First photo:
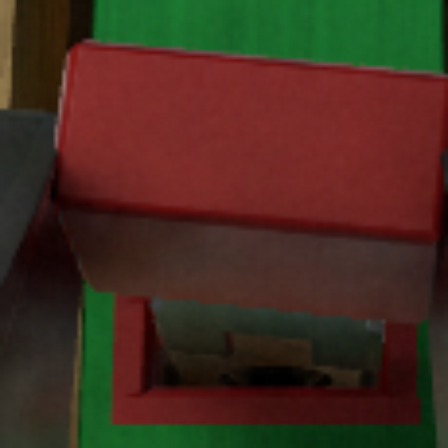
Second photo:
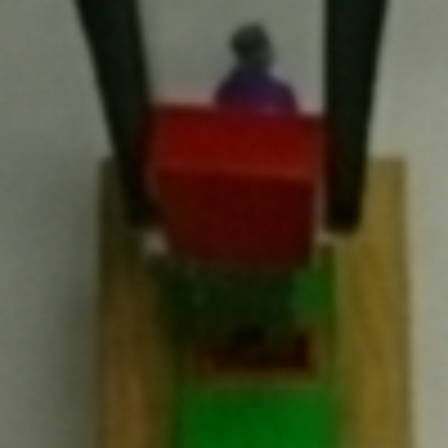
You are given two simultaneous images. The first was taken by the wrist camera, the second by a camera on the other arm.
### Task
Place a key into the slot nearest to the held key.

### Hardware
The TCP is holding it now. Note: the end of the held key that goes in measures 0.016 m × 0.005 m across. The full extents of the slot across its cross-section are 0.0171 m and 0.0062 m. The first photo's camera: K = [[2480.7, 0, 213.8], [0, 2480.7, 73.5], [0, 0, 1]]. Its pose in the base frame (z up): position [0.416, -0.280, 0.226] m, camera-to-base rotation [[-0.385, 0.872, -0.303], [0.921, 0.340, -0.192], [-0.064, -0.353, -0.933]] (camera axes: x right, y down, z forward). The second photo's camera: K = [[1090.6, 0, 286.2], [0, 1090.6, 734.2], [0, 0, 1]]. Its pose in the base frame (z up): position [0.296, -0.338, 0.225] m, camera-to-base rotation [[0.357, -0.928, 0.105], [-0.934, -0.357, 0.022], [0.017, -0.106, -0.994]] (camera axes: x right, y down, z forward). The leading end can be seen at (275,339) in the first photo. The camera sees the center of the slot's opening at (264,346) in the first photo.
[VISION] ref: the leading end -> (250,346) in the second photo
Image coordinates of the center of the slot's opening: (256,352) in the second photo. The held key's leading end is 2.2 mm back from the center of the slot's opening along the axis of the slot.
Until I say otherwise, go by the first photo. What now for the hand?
Swing the key's top 2° up in the image, pivoting on its leading end. Twist it 6° counterclockwise, as seen from its top. Shift the key 0.9 mm left. Then push it straight in.

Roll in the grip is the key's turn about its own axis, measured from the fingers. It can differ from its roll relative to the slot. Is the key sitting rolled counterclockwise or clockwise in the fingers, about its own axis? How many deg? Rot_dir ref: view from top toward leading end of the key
5° clockwise
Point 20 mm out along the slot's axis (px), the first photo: (251,272)
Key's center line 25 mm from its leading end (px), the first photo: (266,257)
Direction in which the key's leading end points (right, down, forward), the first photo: [0.05, 0.31, 0.95]
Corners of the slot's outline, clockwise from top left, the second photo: (205,335), (306,334), (306,370), (205,371)
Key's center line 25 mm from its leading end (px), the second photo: (244,262)
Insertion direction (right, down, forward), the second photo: [-0.02, 0.11, 0.99]
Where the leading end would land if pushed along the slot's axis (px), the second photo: (250,352)
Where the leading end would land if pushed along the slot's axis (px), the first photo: (276,346)

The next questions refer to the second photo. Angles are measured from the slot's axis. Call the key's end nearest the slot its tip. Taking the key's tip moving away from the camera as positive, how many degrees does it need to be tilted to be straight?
2°

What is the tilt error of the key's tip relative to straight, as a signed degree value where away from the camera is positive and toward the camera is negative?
-2°

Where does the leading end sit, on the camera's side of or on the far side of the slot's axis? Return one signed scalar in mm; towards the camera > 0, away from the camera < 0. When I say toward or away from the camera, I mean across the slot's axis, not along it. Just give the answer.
-0.1
